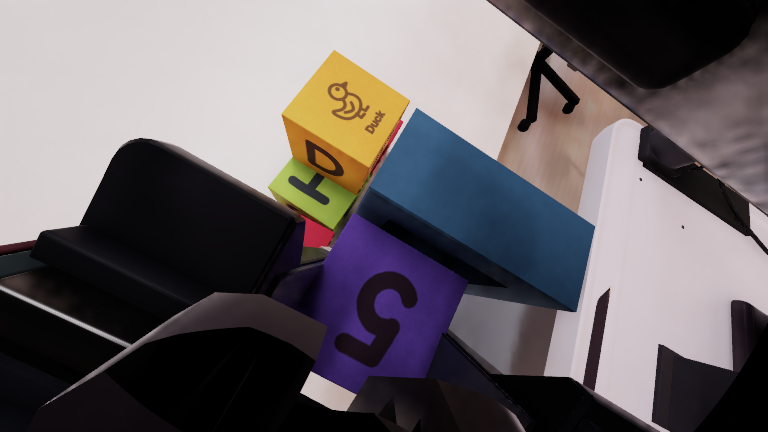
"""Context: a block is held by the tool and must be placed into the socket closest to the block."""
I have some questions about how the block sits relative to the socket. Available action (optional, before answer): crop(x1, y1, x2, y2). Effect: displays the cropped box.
crop(260, 120, 550, 410)
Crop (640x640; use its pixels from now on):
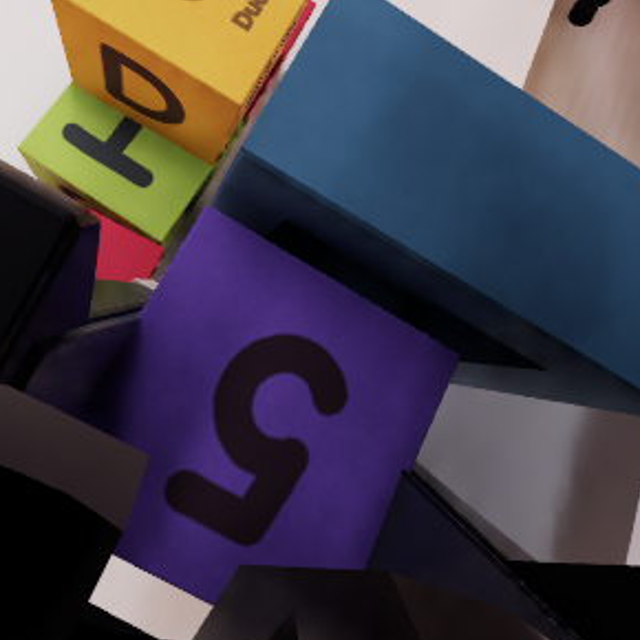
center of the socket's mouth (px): [360, 303]
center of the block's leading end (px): [299, 284]
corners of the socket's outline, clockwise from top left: [234, 258], [290, 216], [548, 370], [403, 356]
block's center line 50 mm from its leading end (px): [174, 517]
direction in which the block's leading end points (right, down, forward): [0.48, -0.85, 0.23]
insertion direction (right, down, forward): [0.46, -0.83, 0.31]
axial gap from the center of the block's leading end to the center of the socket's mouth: 2.3 mm
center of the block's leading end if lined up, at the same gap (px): [356, 313]
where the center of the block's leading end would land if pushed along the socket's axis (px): [304, 274]

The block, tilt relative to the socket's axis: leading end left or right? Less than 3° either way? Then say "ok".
ok

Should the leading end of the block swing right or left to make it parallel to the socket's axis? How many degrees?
left, 1°

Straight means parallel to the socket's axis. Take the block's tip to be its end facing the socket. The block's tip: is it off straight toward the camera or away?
Toward, by 4°.

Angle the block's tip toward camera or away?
away

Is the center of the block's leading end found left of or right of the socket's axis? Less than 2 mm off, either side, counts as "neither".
left

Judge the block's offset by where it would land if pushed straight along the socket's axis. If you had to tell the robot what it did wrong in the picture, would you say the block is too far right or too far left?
I'd say it's too far left.

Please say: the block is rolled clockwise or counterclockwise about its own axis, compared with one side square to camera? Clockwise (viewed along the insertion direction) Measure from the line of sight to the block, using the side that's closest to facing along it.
clockwise
